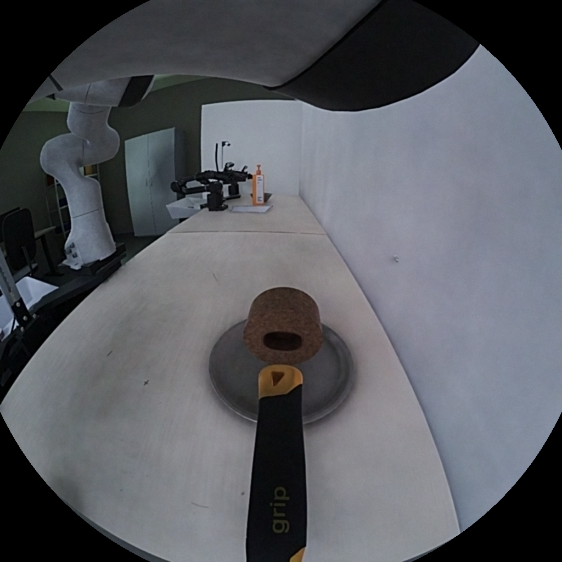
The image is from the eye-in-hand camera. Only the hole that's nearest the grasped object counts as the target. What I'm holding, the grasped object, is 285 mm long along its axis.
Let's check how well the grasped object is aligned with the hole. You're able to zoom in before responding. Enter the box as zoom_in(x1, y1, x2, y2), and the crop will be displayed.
zoom_in(120, 270, 400, 550)
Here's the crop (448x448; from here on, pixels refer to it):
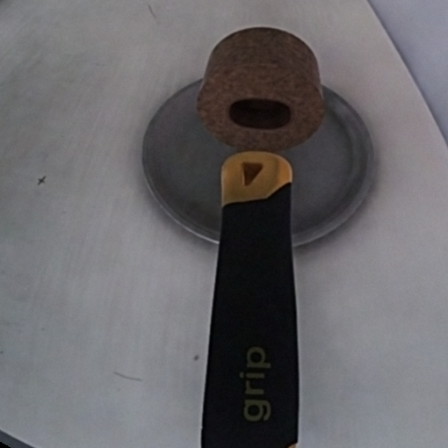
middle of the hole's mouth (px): [260, 114]
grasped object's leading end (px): [256, 161]
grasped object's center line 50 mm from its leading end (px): [253, 240]
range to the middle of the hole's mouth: 22.6 cm
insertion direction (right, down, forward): [0.05, -0.49, 0.87]
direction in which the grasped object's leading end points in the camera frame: [0.03, -0.40, 0.92]
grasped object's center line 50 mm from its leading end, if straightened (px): [250, 245]
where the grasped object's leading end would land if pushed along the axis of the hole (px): [260, 106]
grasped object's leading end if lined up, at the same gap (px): [256, 169]
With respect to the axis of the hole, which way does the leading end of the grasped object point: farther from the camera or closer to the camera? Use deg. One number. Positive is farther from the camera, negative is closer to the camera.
6
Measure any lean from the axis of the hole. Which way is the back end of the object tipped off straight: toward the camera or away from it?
The back end is tipped toward the camera.
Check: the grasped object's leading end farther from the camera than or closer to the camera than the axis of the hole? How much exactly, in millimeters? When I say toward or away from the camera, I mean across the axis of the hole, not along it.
closer, 7.7 mm
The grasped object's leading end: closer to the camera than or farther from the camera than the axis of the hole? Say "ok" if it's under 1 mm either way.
closer
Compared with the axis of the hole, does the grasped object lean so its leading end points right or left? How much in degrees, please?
left, 1 degree
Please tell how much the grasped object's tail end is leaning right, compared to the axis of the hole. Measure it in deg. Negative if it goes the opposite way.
1
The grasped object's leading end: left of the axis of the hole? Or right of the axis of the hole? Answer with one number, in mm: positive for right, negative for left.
0.1
